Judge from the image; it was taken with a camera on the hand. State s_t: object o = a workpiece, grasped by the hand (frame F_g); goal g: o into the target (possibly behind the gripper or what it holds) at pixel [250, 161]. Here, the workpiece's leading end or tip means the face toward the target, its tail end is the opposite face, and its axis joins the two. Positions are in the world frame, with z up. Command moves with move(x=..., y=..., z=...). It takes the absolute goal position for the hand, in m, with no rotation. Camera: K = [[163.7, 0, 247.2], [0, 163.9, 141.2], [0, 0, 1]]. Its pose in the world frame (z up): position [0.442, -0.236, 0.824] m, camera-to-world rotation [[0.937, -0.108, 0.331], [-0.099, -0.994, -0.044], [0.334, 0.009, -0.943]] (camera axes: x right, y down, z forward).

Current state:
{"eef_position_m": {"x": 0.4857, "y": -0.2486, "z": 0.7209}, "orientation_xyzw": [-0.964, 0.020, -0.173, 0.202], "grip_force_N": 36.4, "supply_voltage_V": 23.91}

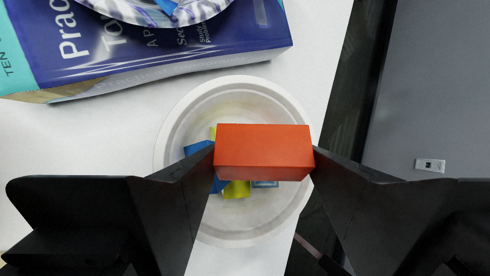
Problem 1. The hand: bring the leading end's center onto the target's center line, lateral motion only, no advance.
move(x=0.4861, y=-0.2520, z=0.7209)
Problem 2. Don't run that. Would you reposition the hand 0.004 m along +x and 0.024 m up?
move(x=0.4897, y=-0.2486, z=0.7449)
